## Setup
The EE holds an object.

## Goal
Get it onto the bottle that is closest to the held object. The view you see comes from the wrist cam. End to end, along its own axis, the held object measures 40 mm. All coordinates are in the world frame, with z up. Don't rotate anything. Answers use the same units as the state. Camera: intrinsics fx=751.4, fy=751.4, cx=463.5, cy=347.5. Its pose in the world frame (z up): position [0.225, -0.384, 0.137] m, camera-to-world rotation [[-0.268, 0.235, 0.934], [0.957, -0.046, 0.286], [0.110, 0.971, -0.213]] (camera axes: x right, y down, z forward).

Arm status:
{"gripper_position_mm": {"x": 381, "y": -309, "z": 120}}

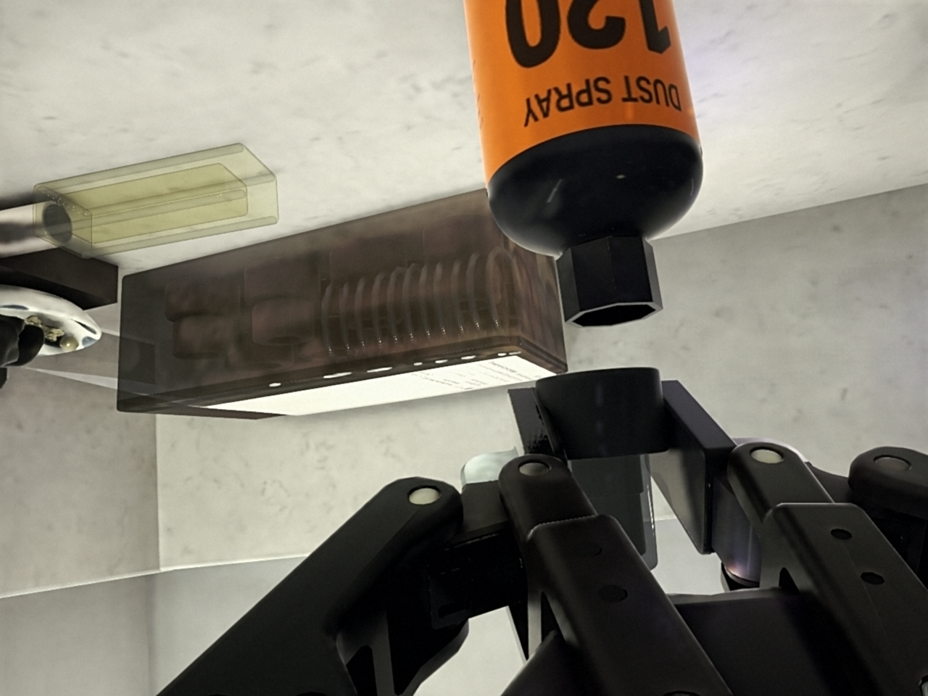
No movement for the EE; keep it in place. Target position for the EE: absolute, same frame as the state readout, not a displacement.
{"x": 381, "y": -309, "z": 120}
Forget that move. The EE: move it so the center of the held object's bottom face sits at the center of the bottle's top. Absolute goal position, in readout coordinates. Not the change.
{"x": 379, "y": -304, "z": 108}
